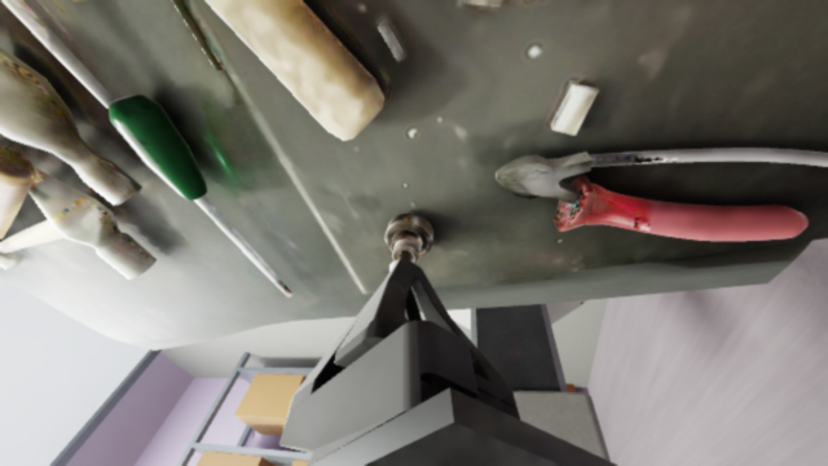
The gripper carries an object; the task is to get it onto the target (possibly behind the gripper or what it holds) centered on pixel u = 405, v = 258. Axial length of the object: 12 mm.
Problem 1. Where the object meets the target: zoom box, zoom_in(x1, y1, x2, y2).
zoom_in(340, 180, 470, 310)
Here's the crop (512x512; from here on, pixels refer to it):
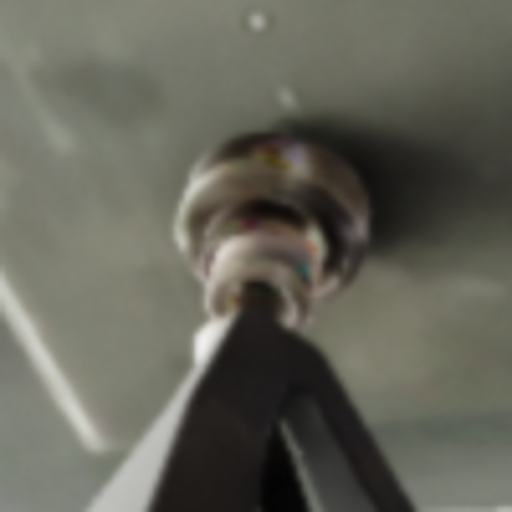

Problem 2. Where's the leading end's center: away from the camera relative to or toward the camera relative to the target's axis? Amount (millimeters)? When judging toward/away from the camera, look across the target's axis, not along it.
Toward, 1 mm

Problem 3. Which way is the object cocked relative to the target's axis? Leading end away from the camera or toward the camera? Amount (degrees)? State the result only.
0°
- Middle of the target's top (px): [257, 309]
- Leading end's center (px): [234, 337]
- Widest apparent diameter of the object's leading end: 81 px
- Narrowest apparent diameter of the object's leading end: 52 px
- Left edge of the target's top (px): [204, 296]
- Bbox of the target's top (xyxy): [203, 269, 311, 346]
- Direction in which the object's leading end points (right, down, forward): [-0.16, -0.67, 0.72]
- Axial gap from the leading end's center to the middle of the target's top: 8 mm
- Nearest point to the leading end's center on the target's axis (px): [249, 347]
